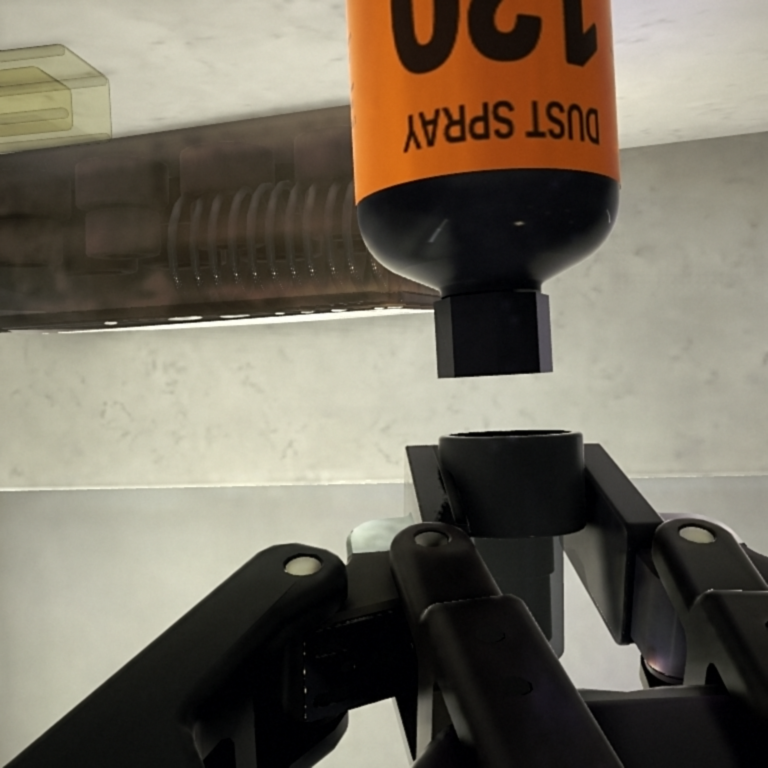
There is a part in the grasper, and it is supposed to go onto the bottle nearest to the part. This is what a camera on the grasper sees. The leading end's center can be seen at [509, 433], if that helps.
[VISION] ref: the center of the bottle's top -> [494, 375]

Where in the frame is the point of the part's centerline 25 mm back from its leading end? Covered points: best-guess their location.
[514, 571]
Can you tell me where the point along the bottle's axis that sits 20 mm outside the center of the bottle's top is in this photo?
[500, 485]
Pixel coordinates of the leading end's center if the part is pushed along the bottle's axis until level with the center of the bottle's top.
[506, 374]
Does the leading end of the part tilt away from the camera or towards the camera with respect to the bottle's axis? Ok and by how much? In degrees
Away, 1°
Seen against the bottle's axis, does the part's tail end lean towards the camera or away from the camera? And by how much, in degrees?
Towards, 1°
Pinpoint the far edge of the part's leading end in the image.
[509, 430]
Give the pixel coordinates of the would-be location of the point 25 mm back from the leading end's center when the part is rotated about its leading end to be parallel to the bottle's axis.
[517, 570]
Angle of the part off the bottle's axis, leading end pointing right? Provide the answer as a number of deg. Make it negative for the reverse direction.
+1
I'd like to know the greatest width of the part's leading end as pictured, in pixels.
145 px
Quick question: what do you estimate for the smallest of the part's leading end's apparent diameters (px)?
7 px
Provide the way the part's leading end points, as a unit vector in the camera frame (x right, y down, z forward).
[-0.04, -1.00, 0.01]
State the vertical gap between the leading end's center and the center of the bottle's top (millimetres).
10.6 mm
